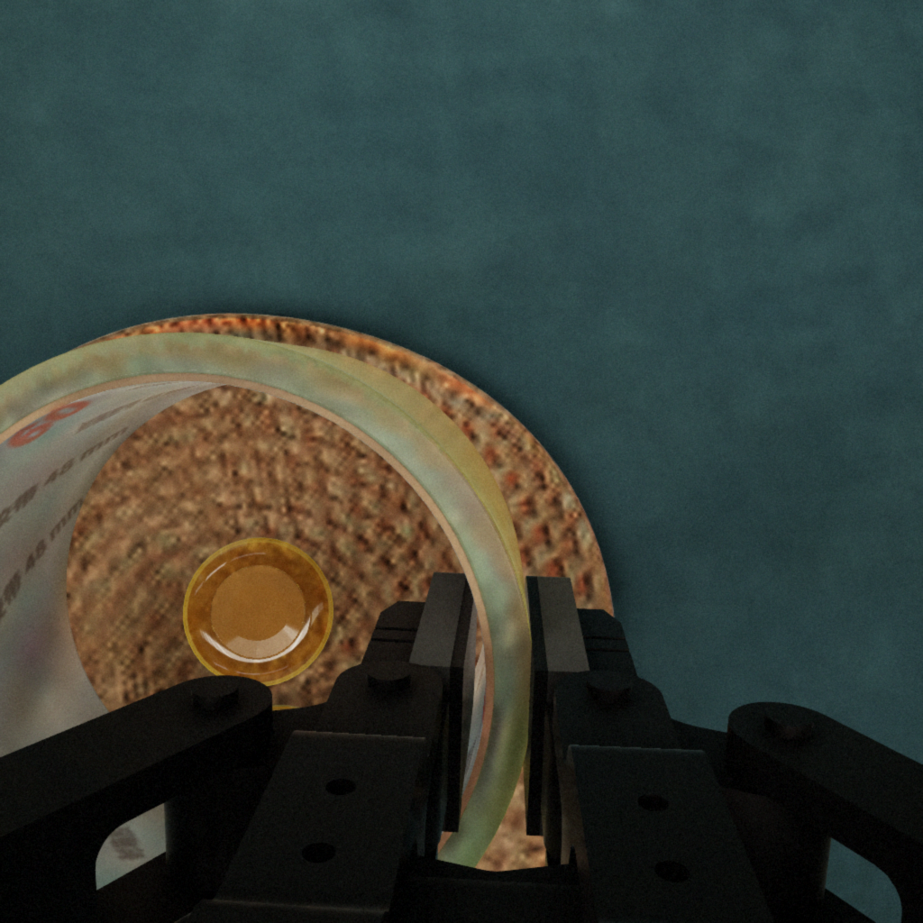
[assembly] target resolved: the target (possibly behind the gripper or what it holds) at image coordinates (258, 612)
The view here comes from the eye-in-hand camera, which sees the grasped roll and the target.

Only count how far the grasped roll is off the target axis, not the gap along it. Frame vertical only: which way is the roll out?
Toward the top
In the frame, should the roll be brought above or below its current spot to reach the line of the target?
Below
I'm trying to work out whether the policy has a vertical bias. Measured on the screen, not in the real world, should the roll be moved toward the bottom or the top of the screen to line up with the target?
Bottom
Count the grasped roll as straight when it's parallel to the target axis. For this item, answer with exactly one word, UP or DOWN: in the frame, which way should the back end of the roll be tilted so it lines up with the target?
UP
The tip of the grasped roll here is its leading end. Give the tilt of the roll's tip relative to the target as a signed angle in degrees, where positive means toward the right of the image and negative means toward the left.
+10°
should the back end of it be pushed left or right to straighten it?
right
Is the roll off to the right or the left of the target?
It's off to the right.
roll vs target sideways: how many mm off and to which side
4 mm, right
